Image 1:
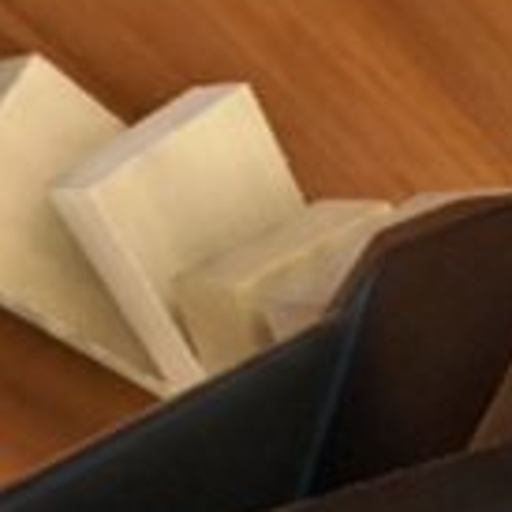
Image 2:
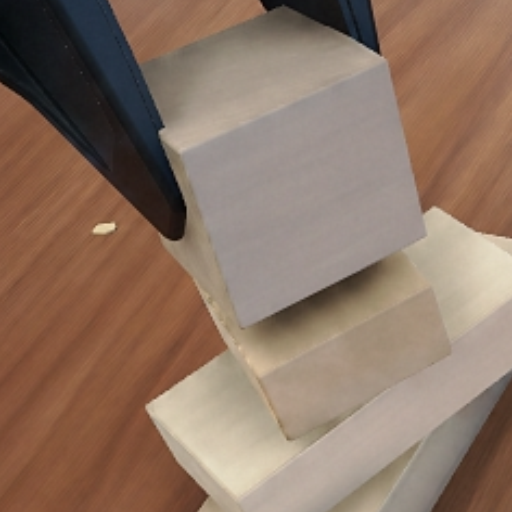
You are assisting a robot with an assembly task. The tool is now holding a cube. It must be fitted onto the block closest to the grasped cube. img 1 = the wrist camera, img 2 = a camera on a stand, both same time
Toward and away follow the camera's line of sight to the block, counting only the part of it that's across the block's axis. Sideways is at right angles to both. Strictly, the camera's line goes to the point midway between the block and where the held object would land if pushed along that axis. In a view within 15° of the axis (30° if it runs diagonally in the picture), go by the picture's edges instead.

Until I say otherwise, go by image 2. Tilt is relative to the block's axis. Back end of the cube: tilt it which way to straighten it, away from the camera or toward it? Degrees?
Toward the camera, 6°
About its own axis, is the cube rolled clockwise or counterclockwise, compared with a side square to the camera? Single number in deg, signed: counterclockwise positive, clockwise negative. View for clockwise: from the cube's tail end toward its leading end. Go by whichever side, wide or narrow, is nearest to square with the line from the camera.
17
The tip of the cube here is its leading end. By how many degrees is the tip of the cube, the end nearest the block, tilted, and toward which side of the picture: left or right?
4° to the left
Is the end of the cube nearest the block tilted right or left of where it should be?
left
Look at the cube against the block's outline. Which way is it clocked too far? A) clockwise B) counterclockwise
B
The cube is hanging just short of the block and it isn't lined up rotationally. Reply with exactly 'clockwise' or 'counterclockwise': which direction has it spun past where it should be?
counterclockwise
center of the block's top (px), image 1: (348, 337)
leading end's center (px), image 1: (385, 342)
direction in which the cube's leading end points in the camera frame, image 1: [-0.64, -0.08, 0.76]
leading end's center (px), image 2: (293, 243)
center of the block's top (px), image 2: (306, 276)
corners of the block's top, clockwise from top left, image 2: (187, 269), (350, 187), (434, 283), (256, 378)
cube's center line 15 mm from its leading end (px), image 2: (265, 154)
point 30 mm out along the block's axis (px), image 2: (240, 114)
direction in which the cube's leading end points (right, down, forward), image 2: [0.16, 0.77, 0.62]
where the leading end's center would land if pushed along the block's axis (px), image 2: (307, 277)
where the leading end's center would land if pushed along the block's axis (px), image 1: (349, 335)
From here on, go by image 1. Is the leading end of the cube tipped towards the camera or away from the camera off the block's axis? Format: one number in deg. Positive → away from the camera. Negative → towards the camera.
7
